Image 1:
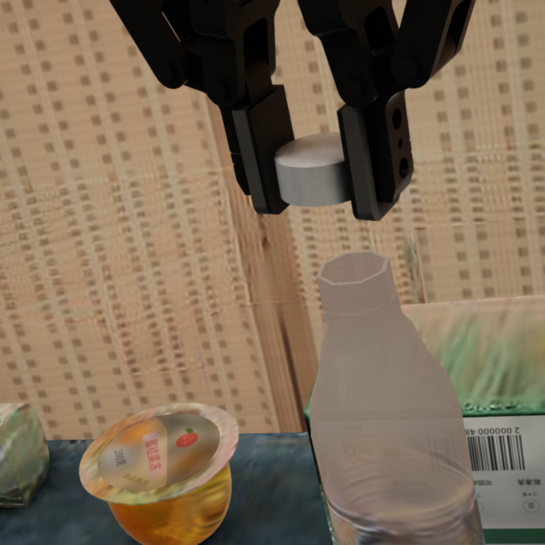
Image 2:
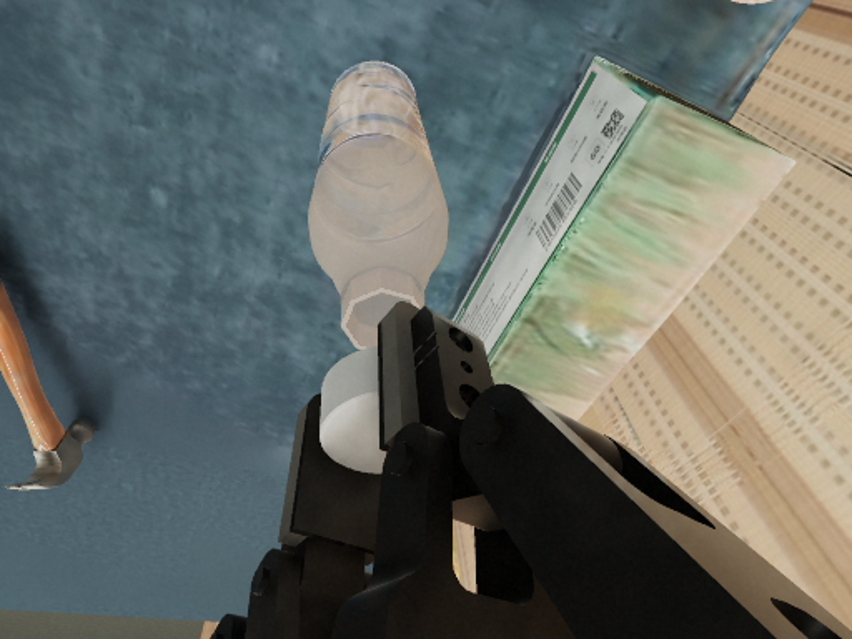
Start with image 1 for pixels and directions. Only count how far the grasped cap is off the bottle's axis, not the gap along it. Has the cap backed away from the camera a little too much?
No
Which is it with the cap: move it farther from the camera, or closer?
Move it farther from the camera, 1 mm.
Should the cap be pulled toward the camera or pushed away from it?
pushed
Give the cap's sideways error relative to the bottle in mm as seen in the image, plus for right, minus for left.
-3 mm
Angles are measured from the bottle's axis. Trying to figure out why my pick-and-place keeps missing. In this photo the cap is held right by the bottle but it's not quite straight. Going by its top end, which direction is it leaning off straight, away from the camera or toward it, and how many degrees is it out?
Away from the camera, 2°
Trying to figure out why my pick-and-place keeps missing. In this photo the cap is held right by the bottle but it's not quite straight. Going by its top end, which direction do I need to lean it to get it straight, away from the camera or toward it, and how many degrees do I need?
Toward the camera, 2°
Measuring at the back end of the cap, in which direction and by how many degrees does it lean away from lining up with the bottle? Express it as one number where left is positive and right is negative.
-3°
